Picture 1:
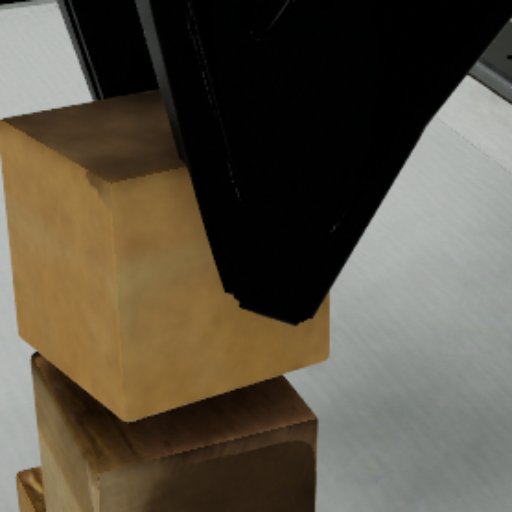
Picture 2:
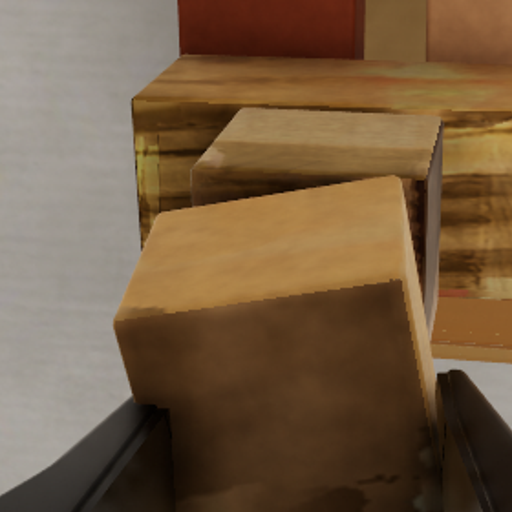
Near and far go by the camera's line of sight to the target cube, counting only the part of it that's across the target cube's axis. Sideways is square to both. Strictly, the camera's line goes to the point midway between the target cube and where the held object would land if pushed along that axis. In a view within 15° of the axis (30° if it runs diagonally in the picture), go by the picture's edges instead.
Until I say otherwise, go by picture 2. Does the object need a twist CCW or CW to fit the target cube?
It needs a 10° twist CW.
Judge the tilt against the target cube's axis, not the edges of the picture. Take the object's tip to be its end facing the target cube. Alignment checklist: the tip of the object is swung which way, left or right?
left
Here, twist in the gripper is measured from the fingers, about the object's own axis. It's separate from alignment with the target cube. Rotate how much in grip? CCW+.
-9°
